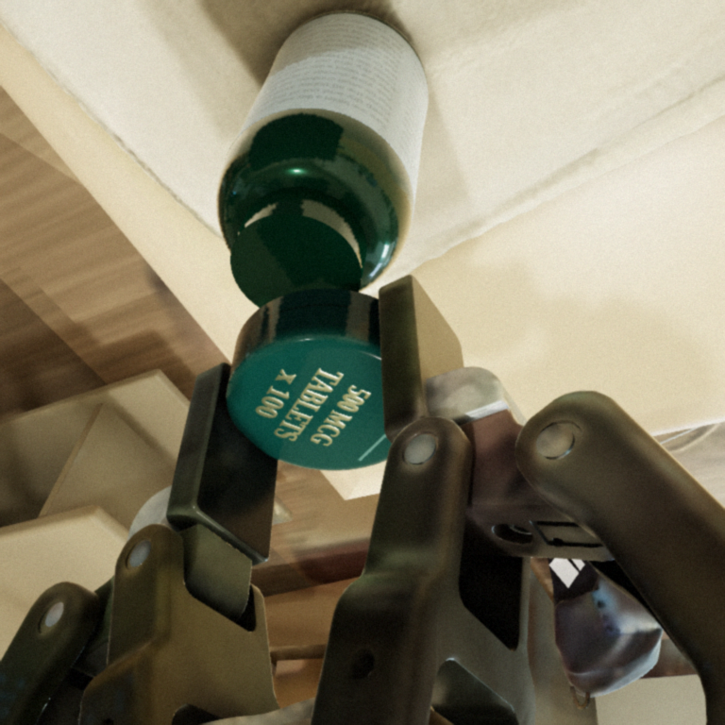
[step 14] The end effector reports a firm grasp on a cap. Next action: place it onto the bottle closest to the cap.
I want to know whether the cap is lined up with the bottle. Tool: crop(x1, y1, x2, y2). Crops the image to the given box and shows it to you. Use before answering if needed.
crop(150, 130, 510, 490)
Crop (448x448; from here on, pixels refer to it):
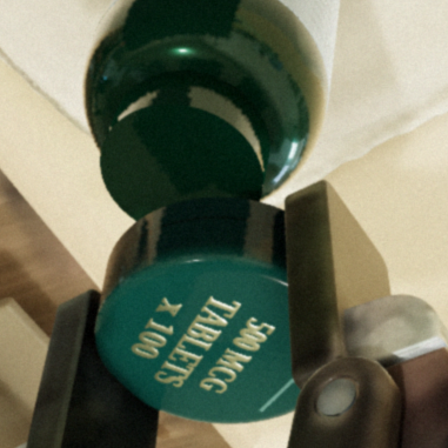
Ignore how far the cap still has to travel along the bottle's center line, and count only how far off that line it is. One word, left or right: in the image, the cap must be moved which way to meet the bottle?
left
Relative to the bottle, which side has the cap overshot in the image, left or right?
Right
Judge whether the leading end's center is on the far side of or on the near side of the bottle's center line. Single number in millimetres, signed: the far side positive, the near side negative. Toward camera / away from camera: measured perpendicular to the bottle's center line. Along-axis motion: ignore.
1.4
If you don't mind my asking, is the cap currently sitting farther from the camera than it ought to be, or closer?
farther
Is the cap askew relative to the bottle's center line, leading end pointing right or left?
left
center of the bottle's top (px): (181, 175)
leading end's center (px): (226, 288)
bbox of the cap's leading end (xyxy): [106, 194, 346, 365]
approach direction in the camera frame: [0.11, -0.69, 0.71]
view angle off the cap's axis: 45.1°
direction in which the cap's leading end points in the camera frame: [0.03, -0.71, 0.71]
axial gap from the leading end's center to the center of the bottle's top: 24.2 mm
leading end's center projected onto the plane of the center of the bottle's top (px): (245, 198)
